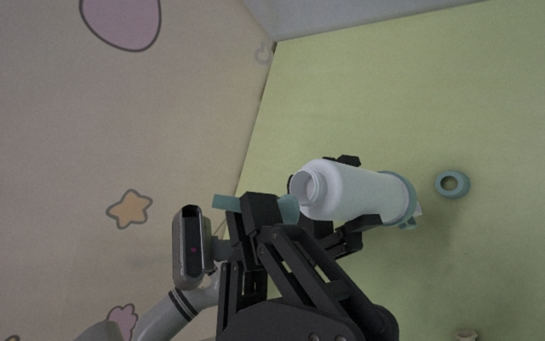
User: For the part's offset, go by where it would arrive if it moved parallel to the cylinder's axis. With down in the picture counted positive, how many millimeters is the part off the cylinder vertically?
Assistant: 16.8 mm

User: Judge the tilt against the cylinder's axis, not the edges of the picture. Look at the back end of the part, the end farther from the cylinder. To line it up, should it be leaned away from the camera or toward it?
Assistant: Toward it

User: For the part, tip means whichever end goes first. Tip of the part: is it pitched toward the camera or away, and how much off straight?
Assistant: Toward, 4°

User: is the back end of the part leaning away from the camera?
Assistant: yes

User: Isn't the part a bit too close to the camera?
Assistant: Yes

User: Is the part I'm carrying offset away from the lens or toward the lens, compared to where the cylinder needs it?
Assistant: It's offset toward the lens.

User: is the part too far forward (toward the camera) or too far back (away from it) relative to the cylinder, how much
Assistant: too far forward, 6.9 mm

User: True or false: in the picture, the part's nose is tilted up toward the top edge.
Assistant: False

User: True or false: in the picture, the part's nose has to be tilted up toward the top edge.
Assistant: True
